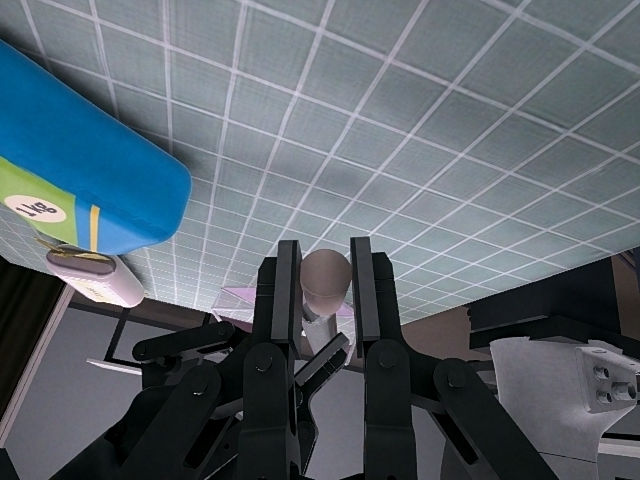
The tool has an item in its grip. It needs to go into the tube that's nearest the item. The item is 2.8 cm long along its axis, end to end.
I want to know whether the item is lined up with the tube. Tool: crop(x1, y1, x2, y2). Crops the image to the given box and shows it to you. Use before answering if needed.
crop(270, 250, 380, 360)
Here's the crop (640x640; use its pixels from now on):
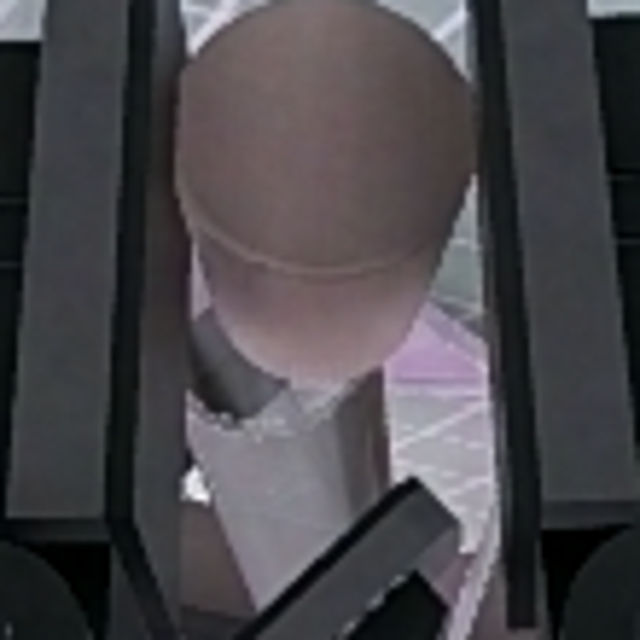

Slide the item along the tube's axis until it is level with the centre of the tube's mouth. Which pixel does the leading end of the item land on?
(329,356)

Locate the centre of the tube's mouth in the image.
(260,317)

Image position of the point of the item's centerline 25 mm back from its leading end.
(321,145)

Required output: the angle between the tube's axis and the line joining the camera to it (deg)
16 degrees

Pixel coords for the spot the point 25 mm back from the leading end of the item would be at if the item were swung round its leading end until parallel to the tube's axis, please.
(298,168)

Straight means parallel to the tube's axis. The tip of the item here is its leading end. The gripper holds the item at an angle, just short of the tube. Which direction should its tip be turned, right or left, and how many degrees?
Right, 4 degrees

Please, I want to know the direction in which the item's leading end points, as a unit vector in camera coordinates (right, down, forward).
[0.00, 0.48, 0.88]

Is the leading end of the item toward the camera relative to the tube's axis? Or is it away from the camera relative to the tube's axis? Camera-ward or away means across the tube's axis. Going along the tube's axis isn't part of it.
toward

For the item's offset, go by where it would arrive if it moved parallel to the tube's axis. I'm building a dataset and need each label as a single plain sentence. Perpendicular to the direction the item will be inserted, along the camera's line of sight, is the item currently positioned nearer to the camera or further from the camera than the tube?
It is positioned nearer to the camera.

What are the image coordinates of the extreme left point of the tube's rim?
(158,339)

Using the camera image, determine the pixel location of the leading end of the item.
(317,283)
